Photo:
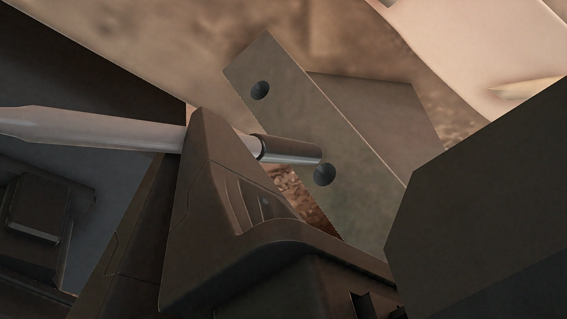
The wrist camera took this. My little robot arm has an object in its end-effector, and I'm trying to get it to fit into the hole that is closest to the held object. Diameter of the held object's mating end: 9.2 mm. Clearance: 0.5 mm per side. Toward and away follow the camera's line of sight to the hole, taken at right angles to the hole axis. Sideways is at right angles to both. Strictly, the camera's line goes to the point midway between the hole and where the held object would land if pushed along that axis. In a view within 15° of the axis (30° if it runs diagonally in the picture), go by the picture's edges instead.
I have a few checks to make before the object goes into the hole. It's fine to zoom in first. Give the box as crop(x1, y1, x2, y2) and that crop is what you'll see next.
crop(270, 70, 400, 200)
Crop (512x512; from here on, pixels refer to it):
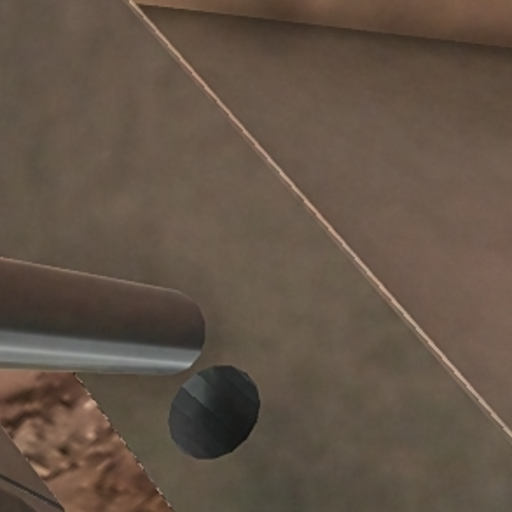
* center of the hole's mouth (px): (213, 412)
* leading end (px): (174, 333)
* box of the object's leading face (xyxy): [137, 290, 212, 375]
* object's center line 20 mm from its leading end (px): (72, 322)
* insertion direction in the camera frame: [0.49, 0.39, 0.78]
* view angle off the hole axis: 35 deg
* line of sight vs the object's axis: 28 deg
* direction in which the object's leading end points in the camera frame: [0.51, 0.04, 0.86]
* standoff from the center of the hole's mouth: 13.1 mm
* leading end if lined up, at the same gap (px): (155, 362)
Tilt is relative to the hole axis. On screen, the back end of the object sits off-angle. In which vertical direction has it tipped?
Down
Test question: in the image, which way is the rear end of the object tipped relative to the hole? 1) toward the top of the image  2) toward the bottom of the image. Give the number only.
2
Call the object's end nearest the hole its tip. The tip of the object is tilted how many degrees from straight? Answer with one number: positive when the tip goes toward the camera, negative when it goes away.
-13°
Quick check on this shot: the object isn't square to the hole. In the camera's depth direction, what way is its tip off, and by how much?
Away from the camera, 13°
